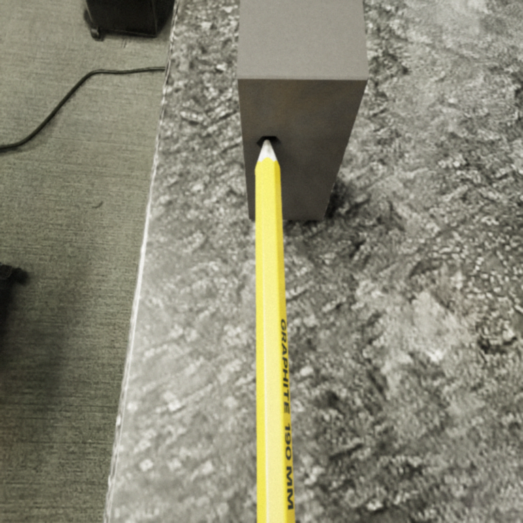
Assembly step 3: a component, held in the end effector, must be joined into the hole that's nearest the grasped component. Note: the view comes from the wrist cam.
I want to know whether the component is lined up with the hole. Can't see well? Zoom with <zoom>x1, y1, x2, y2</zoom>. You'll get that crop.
<zoom>200, 80, 340, 220</zoom>
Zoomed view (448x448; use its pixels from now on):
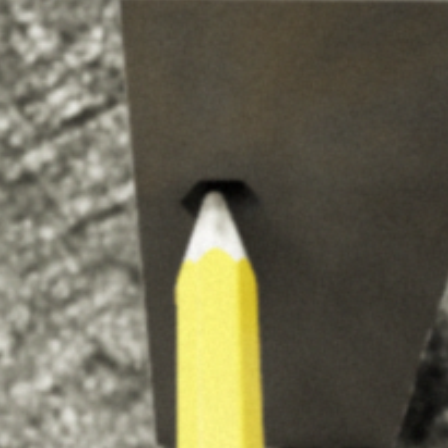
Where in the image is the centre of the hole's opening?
(221, 203)
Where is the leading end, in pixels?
(214, 196)
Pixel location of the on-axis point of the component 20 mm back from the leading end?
(218, 354)
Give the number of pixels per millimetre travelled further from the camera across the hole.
5.9
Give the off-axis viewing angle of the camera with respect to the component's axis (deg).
45°
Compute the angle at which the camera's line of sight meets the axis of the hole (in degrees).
54°
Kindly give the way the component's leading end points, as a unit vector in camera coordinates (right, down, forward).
[-0.01, -0.88, 0.47]
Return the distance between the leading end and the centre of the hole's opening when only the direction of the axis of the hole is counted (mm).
1.2 mm
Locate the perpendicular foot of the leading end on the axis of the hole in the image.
(221, 212)
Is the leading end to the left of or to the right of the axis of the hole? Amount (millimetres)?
Left, 0.7 mm
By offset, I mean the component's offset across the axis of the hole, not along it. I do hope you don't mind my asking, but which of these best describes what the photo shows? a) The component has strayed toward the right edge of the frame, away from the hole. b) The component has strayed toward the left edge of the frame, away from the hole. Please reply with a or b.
b
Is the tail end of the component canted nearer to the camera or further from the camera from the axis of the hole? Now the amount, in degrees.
Nearer, 9°
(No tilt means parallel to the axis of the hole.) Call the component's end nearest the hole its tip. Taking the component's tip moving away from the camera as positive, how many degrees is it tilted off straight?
9°
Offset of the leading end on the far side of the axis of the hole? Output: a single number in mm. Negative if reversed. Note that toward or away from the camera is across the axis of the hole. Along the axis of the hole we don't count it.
-2.8
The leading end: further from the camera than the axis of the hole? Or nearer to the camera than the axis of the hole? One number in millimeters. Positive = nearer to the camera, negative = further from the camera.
2.8
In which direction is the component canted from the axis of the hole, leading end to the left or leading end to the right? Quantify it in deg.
Left, 2°
